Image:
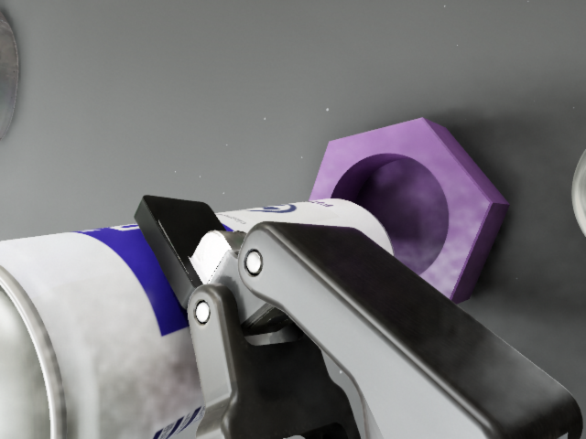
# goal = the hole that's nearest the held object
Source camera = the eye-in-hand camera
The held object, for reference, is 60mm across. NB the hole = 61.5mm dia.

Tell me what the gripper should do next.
Swing the held object's back end 6° up in the image, pivoting on its leading end. Move the held object 18 mm up in the image and 22 mm closer to the camera. Then guide it straight in.
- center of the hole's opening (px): (383, 218)
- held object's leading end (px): (339, 260)
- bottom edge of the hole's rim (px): (388, 284)
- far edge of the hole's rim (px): (327, 223)
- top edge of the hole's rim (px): (379, 153)
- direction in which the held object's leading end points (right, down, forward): [0.53, -0.10, 0.84]
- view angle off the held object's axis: 29°
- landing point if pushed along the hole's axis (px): (345, 259)
